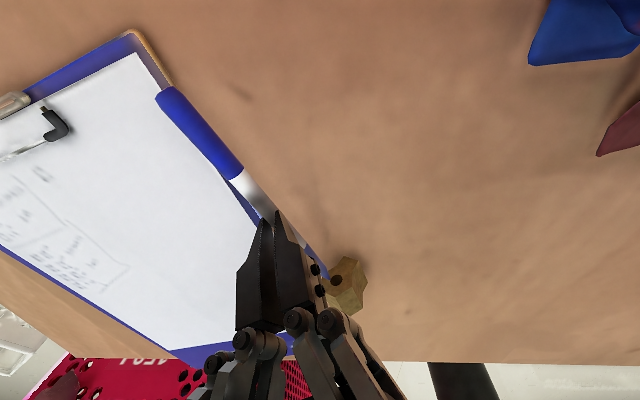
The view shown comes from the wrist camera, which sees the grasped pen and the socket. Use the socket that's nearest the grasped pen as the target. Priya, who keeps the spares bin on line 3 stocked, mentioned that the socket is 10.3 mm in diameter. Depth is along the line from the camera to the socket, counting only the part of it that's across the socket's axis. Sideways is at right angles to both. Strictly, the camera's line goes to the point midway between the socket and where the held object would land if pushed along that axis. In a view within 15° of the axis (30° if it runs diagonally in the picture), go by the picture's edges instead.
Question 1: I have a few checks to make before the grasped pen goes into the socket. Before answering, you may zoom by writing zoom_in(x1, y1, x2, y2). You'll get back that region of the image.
zoom_in(280, 220, 380, 320)
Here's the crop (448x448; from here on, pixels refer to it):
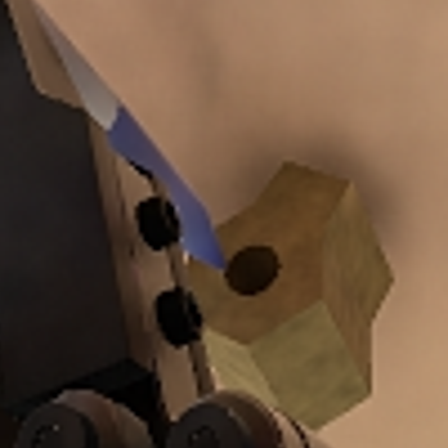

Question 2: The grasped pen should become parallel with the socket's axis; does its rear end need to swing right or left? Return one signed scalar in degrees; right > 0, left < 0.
7

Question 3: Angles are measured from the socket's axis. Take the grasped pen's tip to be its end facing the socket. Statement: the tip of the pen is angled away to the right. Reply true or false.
true

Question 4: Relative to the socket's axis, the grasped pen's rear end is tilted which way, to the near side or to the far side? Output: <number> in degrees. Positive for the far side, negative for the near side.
-4

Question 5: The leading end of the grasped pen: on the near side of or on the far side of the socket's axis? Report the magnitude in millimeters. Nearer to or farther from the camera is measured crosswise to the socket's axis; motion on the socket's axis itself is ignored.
Near side, 0.8 mm

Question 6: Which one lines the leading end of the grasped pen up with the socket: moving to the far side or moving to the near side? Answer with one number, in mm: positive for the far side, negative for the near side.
0.8
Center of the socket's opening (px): [252, 269]
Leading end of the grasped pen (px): [222, 266]
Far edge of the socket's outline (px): [240, 249]
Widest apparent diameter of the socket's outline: 59 px
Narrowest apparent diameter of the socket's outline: 47 px
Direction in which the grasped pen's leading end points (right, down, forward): [0.44, 0.66, 0.61]
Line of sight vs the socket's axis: 39°
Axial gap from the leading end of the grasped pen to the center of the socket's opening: 5.7 mm
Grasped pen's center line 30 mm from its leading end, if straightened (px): [159, 156]
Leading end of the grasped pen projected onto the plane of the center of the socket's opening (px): [233, 285]
